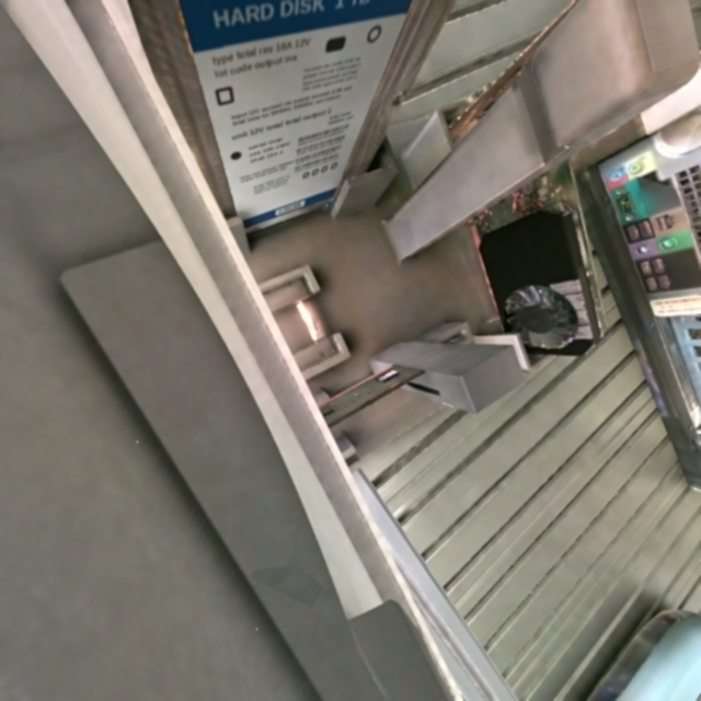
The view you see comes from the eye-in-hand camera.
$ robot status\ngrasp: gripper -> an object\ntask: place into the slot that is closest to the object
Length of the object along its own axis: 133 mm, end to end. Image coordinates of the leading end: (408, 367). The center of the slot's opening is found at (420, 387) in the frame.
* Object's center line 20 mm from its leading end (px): (374, 386)
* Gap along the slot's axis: 1.5 mm
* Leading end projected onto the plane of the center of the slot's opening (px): (410, 366)

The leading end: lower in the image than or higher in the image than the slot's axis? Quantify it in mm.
Higher, 11.7 mm

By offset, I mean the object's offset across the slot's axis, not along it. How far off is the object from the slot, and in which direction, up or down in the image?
11.7 mm up

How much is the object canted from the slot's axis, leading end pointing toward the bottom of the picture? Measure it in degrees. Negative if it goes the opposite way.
0
